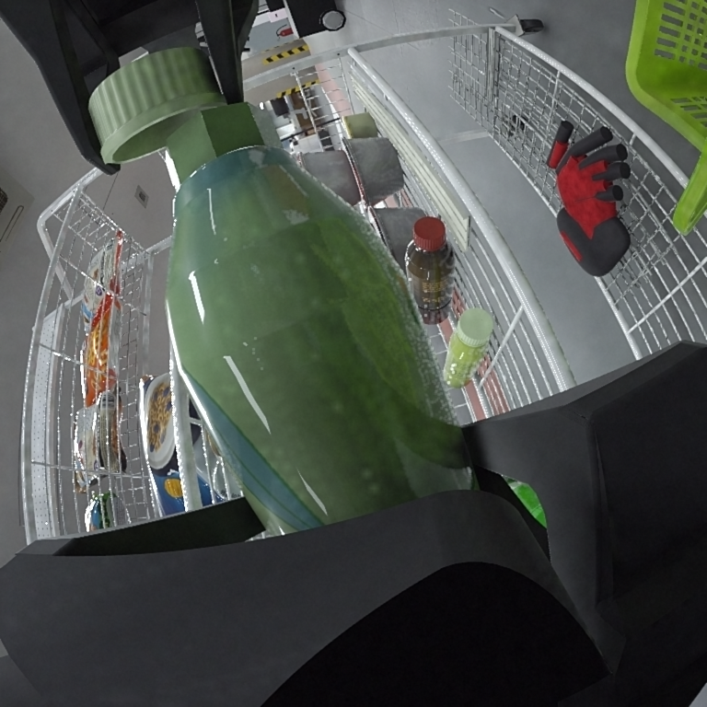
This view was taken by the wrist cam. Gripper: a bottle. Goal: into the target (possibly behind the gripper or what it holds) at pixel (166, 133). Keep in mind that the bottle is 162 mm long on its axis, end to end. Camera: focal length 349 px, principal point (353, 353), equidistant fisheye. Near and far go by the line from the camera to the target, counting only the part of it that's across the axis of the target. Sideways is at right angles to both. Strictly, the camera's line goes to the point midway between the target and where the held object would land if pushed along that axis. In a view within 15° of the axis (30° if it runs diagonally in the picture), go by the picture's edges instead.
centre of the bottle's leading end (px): (216, 137)
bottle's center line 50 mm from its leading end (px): (294, 329)
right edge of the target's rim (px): (222, 109)
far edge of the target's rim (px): (173, 142)
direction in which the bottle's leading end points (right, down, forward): [-0.38, -0.91, -0.17]
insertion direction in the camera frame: [-0.30, -0.80, -0.52]
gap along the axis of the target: 7 mm
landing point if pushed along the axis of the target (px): (207, 114)
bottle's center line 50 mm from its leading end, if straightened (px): (290, 313)
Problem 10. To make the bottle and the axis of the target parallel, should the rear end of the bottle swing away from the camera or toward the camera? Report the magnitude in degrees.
away, 21.4°
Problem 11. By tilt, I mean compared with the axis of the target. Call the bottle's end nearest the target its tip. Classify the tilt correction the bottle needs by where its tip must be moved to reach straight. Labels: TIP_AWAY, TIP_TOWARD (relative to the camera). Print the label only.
TIP_TOWARD
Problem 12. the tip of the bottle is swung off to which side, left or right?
right
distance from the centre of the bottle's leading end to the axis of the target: 11 mm
